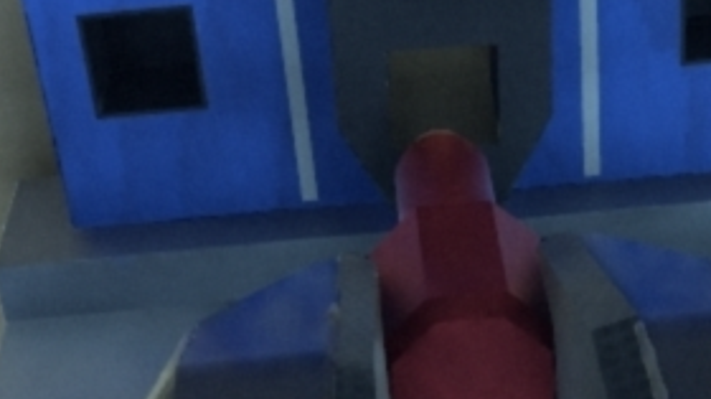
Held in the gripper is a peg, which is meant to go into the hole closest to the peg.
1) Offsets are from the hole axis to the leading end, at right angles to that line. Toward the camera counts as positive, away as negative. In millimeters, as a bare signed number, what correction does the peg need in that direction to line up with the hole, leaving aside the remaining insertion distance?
3.7
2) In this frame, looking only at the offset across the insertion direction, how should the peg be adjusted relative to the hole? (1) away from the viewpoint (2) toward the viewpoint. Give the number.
2
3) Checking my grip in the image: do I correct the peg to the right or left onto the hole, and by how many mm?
Right, 0.7 mm
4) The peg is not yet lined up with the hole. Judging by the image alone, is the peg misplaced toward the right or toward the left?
Toward the left
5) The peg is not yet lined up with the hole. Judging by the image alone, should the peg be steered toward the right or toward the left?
Toward the right
